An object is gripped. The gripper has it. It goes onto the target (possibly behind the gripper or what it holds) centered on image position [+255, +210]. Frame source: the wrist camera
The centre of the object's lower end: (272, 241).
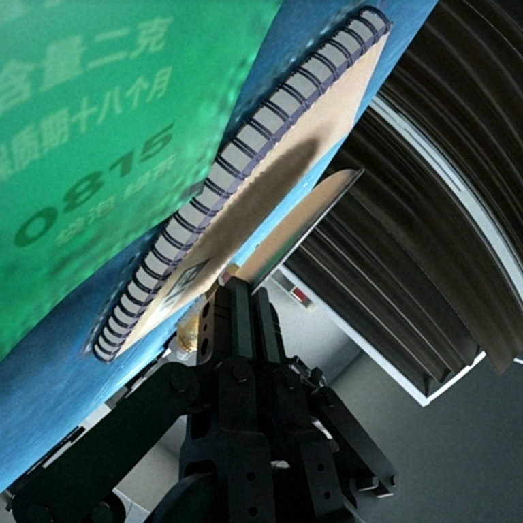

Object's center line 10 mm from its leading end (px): (284, 252)
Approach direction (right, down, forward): [-0.74, -0.68, 0.01]
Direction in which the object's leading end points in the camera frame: [-0.74, -0.67, 0.06]
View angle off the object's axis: 85°
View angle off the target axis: 81°
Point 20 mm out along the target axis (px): (280, 233)
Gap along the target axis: 19 mm
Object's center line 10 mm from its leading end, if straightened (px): (284, 252)
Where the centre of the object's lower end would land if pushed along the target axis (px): (250, 221)
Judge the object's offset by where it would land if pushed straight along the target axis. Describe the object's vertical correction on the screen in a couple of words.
Move it up
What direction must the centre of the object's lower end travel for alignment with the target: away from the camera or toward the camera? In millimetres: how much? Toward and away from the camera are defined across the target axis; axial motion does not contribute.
Can't tell exactly from this view: somewhere between 24 mm toward and 8 mm toward. A closer look or another angle would help.
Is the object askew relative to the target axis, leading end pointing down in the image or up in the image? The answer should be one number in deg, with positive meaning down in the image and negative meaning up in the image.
1
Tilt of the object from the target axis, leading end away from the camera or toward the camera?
Away
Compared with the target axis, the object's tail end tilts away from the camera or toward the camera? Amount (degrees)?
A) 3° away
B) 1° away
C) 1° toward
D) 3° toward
D
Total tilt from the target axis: 3°
